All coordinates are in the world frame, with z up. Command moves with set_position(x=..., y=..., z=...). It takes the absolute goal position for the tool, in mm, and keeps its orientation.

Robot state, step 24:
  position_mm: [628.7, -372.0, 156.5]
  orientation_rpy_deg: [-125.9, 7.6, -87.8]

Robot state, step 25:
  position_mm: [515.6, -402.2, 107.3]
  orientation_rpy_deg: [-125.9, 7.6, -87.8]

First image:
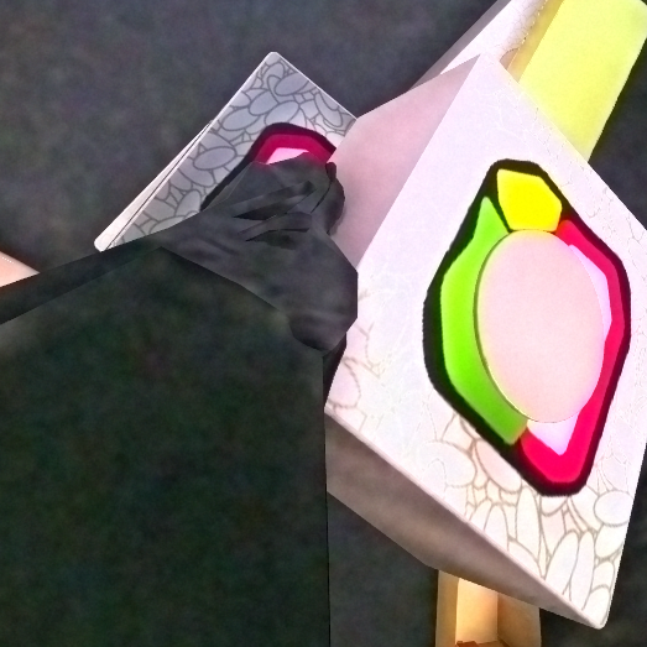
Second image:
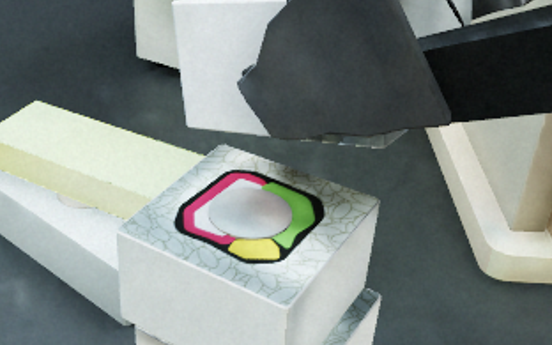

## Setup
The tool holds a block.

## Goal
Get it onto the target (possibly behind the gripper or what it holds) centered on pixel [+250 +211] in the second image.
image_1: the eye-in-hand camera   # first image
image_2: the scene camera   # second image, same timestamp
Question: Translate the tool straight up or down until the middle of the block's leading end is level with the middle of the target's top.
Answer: set_position(x=515.6, y=-402.2, z=88.3)

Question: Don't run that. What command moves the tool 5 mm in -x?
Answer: set_position(x=510.6, y=-402.2, z=107.3)
